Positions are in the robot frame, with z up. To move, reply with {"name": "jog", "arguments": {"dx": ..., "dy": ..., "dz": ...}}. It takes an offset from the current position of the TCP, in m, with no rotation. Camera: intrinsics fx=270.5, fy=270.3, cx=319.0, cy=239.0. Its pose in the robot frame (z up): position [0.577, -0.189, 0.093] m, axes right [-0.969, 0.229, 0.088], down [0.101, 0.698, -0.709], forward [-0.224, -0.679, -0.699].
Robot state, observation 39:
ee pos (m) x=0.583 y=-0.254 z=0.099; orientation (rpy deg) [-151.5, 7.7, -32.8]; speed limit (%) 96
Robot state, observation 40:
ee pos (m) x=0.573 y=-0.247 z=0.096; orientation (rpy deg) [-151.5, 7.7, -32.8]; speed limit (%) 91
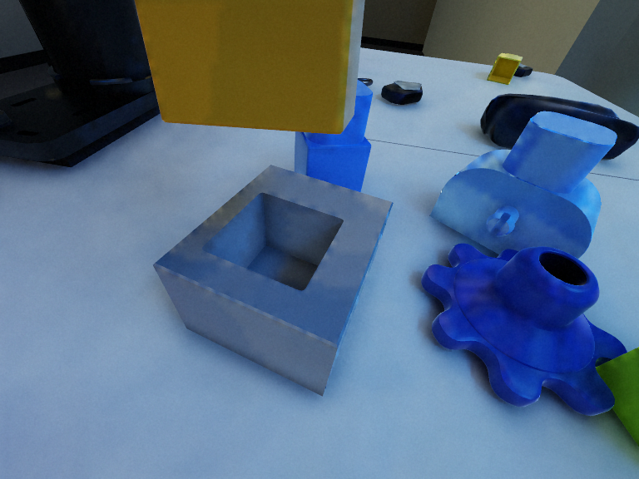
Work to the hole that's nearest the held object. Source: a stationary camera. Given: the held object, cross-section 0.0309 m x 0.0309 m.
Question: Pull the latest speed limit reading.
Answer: 91%
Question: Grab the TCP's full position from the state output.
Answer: x=0.573 y=-0.247 z=0.096
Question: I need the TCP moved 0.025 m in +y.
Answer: {"name": "jog", "arguments": {"dx": 0.000, "dy": 0.025, "dz": 0.000}}
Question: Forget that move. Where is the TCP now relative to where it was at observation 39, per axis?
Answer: x=-0.010 y=0.007 z=-0.003
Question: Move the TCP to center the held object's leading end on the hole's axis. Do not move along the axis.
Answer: {"name": "jog", "arguments": {"dx": 0.000, "dy": -0.002, "dz": 0.000}}
